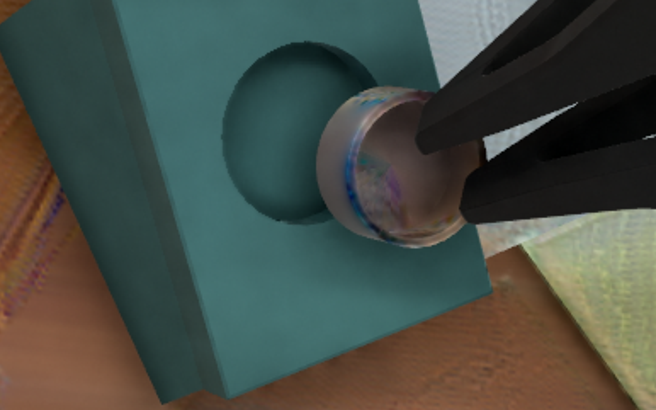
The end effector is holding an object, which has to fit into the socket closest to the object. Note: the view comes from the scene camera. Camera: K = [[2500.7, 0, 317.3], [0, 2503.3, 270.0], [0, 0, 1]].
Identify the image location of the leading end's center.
[385, 163]

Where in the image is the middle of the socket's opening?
[306, 133]

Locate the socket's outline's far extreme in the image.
[387, 149]

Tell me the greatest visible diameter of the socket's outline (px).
184

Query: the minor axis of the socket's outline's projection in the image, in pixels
166

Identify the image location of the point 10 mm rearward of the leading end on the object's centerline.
[411, 168]

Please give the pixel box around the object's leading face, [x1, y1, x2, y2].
[316, 86, 453, 238]

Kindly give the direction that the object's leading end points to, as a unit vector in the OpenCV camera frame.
[-0.41, -0.13, 0.90]

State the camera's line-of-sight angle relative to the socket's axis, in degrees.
25

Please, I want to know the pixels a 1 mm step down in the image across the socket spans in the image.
5.8

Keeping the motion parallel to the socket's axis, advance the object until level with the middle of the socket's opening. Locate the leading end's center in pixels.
[371, 160]

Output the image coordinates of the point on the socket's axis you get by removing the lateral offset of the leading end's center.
[320, 136]

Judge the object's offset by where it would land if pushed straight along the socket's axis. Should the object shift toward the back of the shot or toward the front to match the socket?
Toward the front

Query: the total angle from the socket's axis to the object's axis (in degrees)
0
